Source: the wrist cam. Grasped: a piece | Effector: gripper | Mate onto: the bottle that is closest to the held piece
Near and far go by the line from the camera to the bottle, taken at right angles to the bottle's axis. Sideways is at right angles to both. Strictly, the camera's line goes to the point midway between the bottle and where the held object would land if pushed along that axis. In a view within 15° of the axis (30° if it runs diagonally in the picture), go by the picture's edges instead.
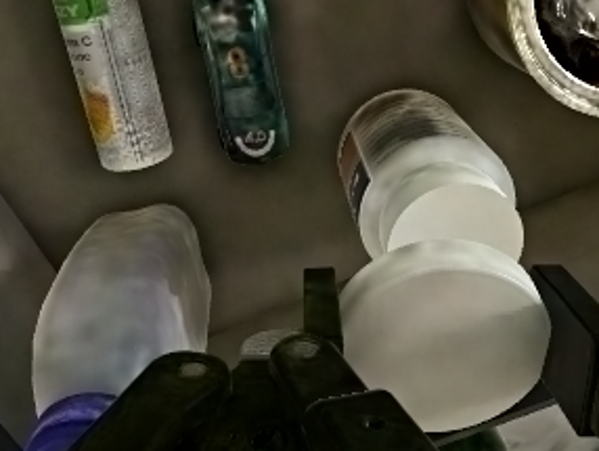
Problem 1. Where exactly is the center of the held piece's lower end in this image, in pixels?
(433, 326)
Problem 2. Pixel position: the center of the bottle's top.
(455, 247)
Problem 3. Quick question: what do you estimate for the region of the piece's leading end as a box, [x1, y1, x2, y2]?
[329, 237, 539, 401]
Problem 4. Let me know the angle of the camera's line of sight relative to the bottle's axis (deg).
29 degrees
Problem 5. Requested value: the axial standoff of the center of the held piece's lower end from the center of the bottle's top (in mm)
56.6 mm
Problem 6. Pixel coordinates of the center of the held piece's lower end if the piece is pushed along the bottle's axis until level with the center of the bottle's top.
(392, 224)
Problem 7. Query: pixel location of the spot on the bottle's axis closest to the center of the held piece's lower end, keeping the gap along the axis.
(514, 353)
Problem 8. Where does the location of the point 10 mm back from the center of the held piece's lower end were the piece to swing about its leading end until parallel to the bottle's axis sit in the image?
(443, 351)
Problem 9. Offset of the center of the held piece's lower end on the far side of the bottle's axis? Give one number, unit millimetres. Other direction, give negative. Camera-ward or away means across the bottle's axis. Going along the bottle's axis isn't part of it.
-15.8
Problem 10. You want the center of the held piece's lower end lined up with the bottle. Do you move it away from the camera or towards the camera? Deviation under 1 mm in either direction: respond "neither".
Away
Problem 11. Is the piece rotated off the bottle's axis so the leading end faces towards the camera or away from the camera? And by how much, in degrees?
Towards, 6 degrees
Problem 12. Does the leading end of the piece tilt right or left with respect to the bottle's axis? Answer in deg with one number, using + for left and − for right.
-5
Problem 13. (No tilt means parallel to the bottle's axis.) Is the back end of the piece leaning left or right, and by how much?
Left, 5°
